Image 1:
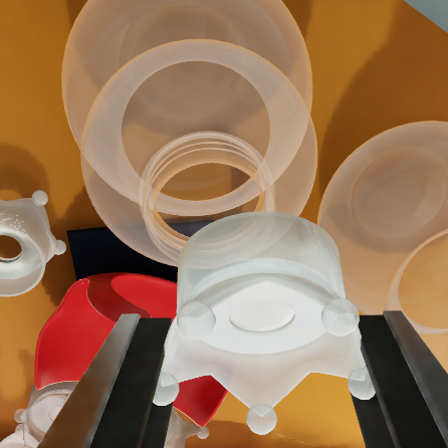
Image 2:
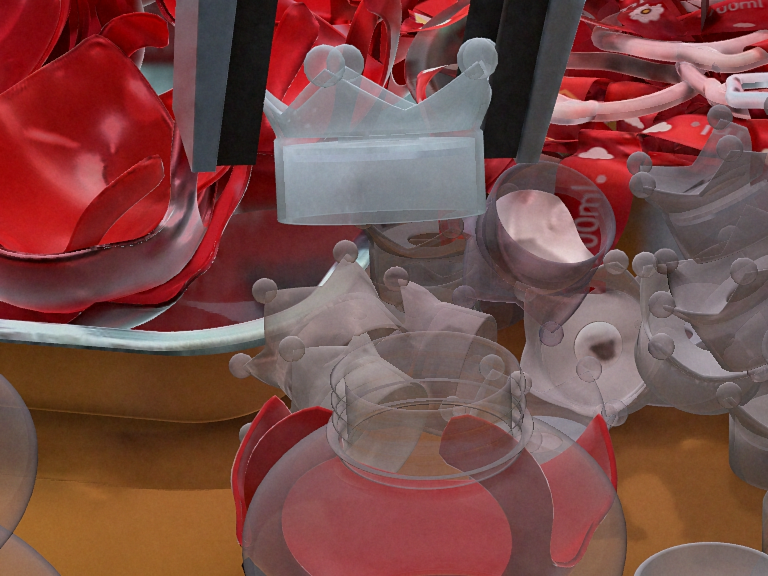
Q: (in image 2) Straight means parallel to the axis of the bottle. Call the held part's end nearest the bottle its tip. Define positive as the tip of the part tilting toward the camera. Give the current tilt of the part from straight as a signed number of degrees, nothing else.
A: 20

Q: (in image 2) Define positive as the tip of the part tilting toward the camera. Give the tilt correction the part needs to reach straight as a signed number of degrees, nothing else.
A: -20

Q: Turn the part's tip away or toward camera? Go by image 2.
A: away

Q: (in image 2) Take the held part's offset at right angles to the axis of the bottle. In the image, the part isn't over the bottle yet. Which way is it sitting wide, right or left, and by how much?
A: Left, 7 mm

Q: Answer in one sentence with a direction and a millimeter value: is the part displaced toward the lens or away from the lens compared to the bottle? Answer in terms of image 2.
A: It is displaced 7 mm toward the lens.
